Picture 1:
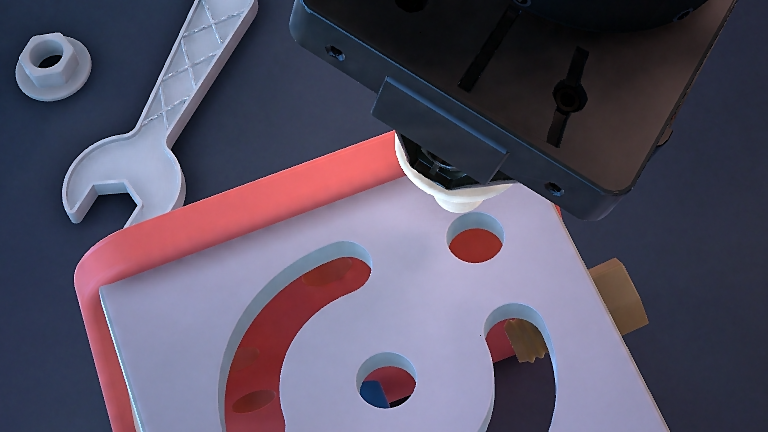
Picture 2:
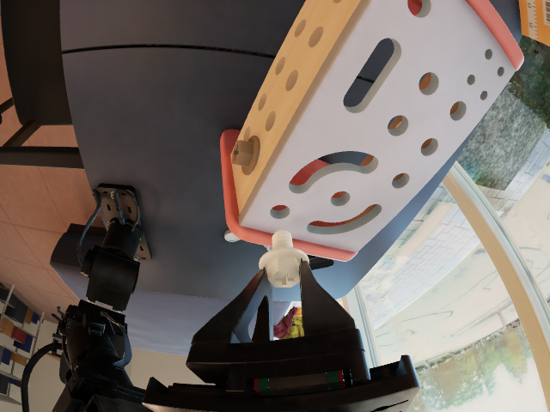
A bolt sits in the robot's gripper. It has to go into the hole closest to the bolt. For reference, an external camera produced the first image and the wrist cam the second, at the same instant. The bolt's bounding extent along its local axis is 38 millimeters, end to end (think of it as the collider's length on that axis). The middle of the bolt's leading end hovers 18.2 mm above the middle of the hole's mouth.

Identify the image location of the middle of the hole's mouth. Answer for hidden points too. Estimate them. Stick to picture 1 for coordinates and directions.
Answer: [475, 237]

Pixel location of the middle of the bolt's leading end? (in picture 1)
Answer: [458, 193]

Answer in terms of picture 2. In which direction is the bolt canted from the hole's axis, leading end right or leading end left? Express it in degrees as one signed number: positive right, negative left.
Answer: 2

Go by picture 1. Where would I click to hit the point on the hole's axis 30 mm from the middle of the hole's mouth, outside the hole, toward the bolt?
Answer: [471, 180]

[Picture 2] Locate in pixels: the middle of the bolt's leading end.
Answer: [282, 235]

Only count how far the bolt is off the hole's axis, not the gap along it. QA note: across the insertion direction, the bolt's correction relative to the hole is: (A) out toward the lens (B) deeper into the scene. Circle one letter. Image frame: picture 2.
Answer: A

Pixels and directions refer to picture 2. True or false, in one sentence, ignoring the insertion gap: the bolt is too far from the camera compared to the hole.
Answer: True, it is too far from the camera.

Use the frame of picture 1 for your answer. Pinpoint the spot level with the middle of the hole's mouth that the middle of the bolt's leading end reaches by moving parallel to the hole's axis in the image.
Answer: [461, 226]

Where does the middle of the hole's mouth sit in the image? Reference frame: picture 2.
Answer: [279, 212]

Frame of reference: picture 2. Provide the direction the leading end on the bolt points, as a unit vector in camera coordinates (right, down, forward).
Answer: [-0.04, -0.65, 0.76]

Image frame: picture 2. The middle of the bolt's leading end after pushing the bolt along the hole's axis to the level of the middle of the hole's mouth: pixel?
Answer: [279, 216]

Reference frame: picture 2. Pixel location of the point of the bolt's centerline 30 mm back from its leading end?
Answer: [284, 268]

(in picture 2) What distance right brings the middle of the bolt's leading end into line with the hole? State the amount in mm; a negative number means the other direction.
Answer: 0.4

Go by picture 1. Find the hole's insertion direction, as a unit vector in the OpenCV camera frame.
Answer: [0.09, 0.48, 0.87]

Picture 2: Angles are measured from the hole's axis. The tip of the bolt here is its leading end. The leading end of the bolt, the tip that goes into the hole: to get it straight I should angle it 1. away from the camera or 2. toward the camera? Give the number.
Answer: 2
